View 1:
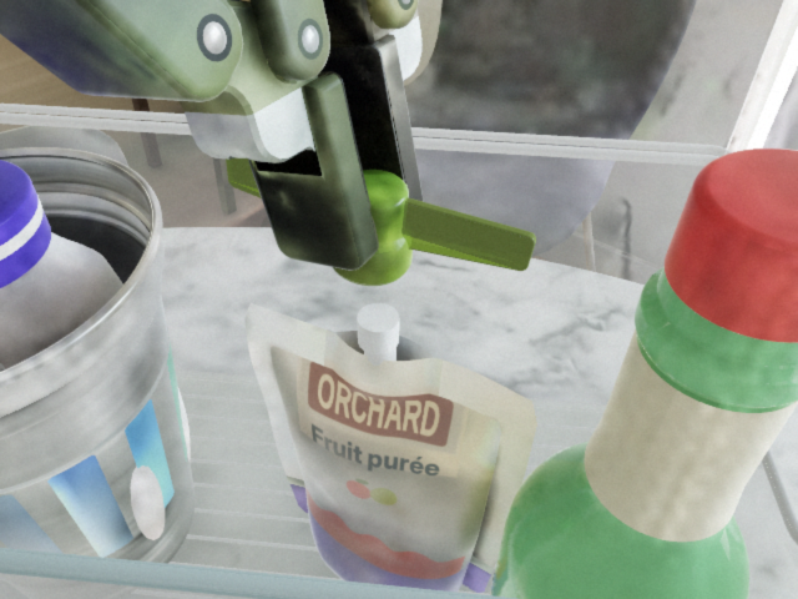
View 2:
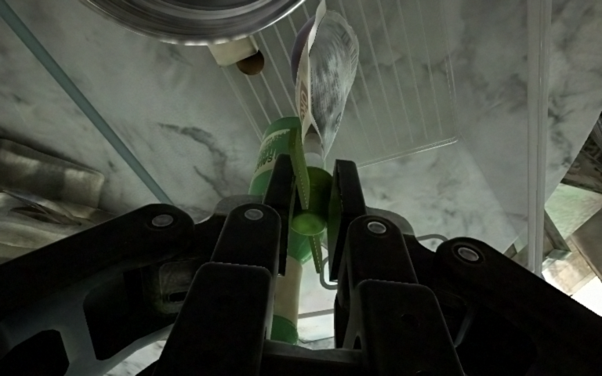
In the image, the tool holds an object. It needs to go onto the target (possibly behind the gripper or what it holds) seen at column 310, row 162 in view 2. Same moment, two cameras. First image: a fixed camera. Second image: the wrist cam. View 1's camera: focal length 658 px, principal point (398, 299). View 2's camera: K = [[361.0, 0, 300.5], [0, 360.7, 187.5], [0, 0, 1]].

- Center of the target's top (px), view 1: (378, 317)
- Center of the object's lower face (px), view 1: (369, 263)
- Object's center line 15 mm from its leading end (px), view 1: (373, 208)
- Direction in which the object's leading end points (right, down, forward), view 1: [-0.09, 0.70, 0.71]
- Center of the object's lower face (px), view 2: (310, 180)
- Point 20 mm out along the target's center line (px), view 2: (308, 195)
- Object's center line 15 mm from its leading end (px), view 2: (308, 212)
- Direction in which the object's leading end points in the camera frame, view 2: [0.07, -0.71, 0.70]
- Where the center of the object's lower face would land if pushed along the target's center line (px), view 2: (312, 157)
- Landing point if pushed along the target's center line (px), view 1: (369, 312)

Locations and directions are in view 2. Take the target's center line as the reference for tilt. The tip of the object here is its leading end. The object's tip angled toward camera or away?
toward

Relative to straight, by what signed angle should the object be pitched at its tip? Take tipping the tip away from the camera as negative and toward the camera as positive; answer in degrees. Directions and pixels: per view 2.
-5°

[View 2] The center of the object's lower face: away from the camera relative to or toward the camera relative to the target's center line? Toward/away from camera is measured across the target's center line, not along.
Toward

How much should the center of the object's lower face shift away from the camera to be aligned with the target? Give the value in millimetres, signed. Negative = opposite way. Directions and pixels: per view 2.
2

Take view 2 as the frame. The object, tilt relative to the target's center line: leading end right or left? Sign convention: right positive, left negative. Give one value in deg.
1

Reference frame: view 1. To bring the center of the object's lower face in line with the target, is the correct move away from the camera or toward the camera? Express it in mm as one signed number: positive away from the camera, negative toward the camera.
-2

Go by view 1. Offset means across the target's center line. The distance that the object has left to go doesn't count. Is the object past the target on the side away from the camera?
Yes
